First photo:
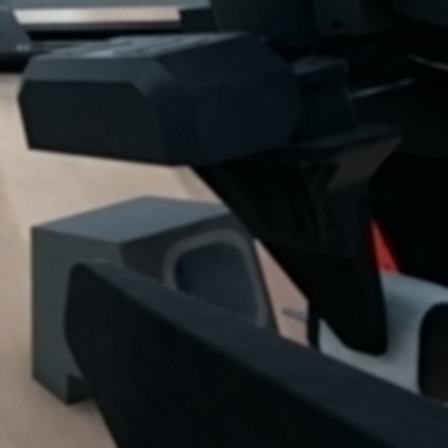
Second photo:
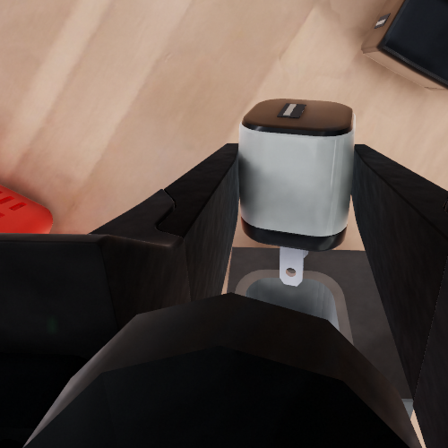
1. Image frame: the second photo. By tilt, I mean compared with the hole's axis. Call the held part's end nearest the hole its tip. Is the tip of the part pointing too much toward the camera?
Yes
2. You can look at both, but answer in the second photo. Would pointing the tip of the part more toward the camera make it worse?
Yes
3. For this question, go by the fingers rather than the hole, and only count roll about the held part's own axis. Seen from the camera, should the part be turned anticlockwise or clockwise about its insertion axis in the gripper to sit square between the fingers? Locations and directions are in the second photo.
Anticlockwise
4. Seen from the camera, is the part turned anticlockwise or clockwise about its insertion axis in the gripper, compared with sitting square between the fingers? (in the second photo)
Clockwise
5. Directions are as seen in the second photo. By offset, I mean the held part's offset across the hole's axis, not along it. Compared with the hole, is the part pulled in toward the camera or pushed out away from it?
Pulled in
